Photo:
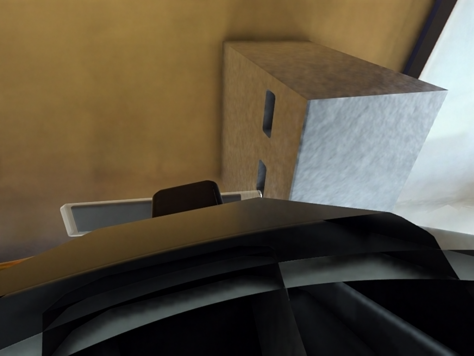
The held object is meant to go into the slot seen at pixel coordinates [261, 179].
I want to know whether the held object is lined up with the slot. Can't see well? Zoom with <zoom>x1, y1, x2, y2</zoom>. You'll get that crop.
<zoom>210, 130, 350, 270</zoom>
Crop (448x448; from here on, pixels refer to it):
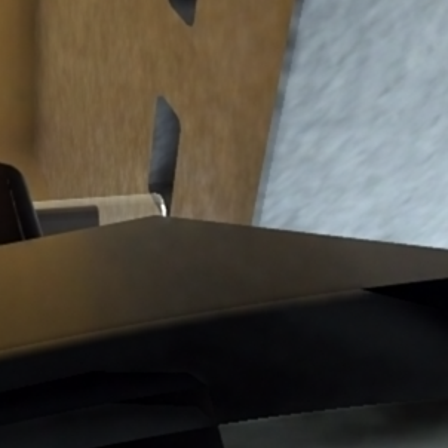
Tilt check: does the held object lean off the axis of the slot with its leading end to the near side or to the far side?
near side
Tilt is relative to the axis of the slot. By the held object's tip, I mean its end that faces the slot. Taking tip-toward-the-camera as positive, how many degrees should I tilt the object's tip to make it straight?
-16 degrees
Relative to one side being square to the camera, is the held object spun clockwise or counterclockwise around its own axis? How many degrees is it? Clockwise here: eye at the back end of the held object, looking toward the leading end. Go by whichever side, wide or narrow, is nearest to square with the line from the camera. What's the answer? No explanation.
clockwise, 26 degrees
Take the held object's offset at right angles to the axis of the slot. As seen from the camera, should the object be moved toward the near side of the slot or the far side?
far
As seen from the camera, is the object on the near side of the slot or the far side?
near
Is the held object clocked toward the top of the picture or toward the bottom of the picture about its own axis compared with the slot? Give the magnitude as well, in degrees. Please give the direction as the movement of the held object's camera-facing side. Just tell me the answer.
up, 16 degrees
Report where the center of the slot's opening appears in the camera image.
(163, 158)
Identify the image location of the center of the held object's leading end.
(165, 246)
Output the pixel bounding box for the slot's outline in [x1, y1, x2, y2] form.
[147, 88, 181, 225]
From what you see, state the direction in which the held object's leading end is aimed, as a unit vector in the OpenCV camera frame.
[1.00, -0.07, -0.01]
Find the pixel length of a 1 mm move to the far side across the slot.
3.0
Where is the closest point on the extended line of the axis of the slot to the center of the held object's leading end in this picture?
(131, 162)
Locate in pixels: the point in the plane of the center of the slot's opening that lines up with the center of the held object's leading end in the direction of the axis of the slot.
(199, 240)
